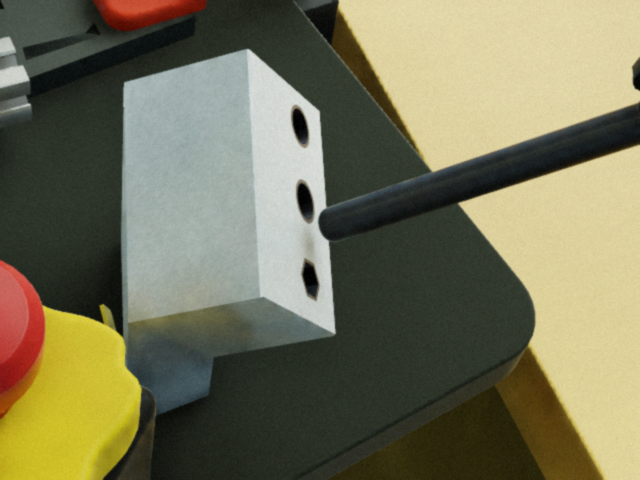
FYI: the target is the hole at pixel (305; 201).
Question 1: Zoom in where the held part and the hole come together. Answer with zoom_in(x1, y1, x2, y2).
zoom_in(260, 130, 460, 330)
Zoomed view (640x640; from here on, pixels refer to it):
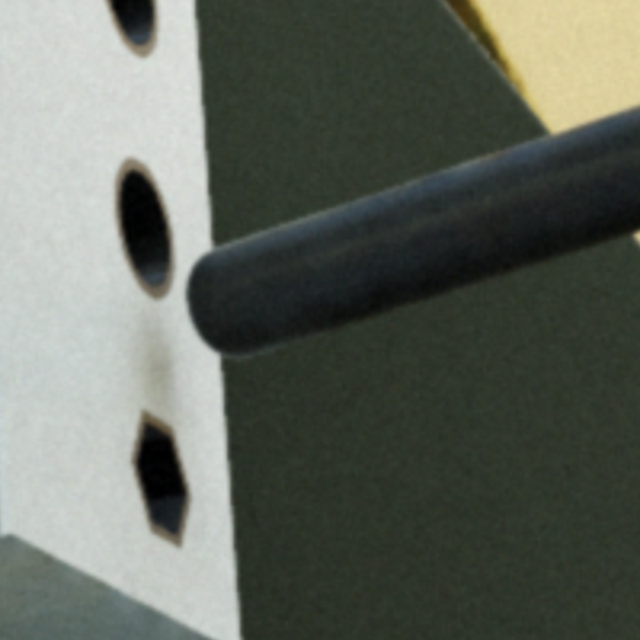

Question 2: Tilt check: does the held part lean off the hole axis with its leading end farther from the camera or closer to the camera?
Farther

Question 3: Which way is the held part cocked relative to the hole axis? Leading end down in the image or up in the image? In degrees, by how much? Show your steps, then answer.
Leading end at (204, 312)
30 mm back along its center line: (501, 214)
If it were straight, that would be at (528, 243)
The difference has a component of 34.6 px up in the image
At about 11.88 px/mm, that's 34.6 / 11.88 = 2.9 mm
Its tail end leans asin(2.9 / 30) = 6° that way, so its leading end points down in the image
=> Down, 6°

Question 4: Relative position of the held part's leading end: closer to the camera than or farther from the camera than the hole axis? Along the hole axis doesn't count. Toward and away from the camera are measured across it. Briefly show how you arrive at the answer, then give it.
Leading end at (204, 312), hole at (145, 228)
Gap along the axis ≈ 4.9 mm
Pushed straight in, it lands at (153, 322)
Its miss has a component of 11.2 px closer to the camera
Scale that way ≈ 4.21 px/mm
Offset = 11.2 / 4.21 = 2.7 mm
=> Closer

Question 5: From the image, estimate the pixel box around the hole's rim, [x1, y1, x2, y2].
[119, 169, 169, 287]

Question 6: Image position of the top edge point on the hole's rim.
(132, 169)

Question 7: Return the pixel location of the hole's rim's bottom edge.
(157, 287)
